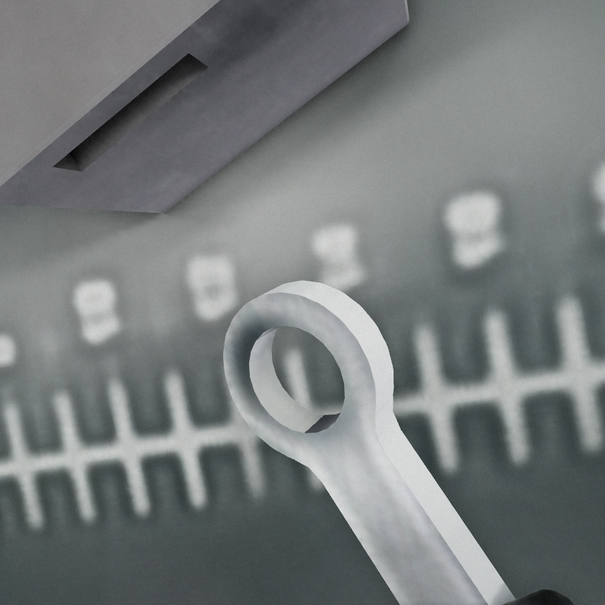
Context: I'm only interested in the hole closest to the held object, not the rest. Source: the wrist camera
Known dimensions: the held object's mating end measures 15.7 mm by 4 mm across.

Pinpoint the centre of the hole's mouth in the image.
(131, 116)
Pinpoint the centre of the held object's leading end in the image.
(258, 297)
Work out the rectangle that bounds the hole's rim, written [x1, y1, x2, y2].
[52, 53, 208, 171]
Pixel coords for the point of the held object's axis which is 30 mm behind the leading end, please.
(439, 573)
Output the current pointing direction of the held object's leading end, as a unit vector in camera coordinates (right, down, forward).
[-0.55, -0.83, 0.05]
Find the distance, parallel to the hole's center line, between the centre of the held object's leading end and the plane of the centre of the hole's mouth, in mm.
21.9 mm
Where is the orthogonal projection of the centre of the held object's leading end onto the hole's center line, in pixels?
(257, 300)
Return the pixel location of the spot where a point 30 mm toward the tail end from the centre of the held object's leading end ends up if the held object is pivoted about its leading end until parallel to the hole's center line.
(443, 567)
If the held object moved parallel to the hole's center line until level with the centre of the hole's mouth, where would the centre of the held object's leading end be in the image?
(127, 105)
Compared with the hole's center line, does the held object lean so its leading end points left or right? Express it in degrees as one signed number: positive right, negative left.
1
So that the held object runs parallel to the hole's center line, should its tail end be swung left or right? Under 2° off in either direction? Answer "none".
none
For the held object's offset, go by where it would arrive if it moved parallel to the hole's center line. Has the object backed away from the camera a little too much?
No
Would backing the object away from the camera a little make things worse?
No
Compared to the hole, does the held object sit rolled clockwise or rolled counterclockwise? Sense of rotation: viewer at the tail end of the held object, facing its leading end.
counterclockwise
